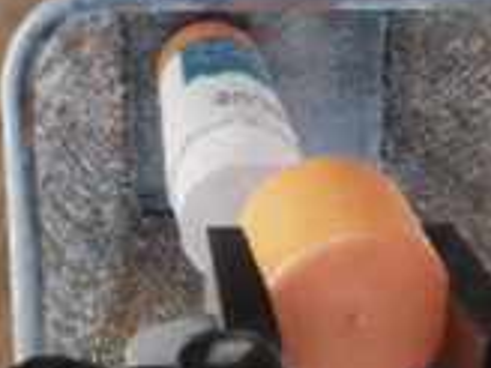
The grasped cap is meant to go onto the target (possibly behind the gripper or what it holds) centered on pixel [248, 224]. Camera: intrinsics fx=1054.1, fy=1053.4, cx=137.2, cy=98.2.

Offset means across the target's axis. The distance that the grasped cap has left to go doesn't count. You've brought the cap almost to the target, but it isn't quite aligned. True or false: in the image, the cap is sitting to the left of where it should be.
False
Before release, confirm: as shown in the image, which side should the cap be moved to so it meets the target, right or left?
Left
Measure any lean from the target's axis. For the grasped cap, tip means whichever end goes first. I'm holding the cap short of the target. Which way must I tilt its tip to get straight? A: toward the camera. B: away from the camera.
B
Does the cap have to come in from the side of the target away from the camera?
No
